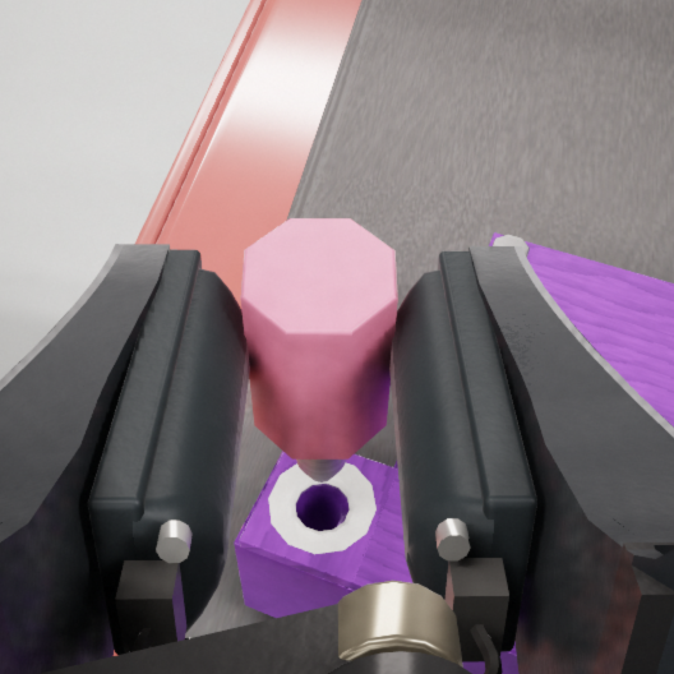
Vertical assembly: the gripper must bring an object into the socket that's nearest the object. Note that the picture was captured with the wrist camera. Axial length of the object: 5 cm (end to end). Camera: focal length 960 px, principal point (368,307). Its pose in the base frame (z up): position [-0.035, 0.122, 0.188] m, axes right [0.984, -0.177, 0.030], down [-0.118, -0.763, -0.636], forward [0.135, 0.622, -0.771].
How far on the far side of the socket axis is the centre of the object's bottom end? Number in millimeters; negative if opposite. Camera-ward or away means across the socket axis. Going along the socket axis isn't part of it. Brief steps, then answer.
Lower end at (321,471), socket at (322,503)
Gap along the axis ≈ 18.4 mm
Pushed straight in, it lands at (322,523)
Its miss has a component of 19.9 px closer to the camera
Scale that way ≈ 5.06 px/mm
Offset = 19.9 / 5.06 = 3.9 mm
=> -3.9
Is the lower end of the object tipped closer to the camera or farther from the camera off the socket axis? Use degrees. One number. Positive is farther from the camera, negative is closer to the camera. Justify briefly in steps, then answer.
Lower end at (321,471)
50 mm back along its center line: (319,270)
If it were straight, that would be at (318,267)
The difference has a component of 3.4 px closer to the camera
At about 6.06 px/mm, that's 3.4 / 6.06 = 0.6 mm
Its back end leans asin(0.6 / 50) = 1° that way, so its lower end points farther from the camera
=> +1
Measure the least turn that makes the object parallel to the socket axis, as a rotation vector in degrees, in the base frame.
[-1, 0, 0]
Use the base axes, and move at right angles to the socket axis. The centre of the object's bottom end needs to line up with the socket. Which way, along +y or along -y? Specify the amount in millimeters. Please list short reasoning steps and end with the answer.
Move right ≈ 0.1 mm, along [0.99, -0.13, 0.00]
Move farther from the camera ≈ 3.9 mm, along [0.13, 0.99, 0.00]
y: 0.1 × -0.13 + 3.9 × 0.99 = 3.8 mm
=> +y, 3.8 mm
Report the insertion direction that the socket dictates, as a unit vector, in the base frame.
[0.00, 0.00, -1.00]
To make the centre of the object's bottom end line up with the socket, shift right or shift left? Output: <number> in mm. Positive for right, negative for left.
+0.1
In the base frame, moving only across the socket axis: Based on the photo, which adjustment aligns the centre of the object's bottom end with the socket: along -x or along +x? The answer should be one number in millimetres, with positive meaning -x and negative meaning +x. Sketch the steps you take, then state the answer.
Move right ≈ 0.1 mm, along [0.99, -0.13, 0.00]
Move farther from the camera ≈ 3.9 mm, along [0.13, 0.99, 0.00]
x: 0.1 × 0.99 + 3.9 × 0.13 = 0.6 mm
=> -0.6
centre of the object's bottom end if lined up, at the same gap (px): (321,450)
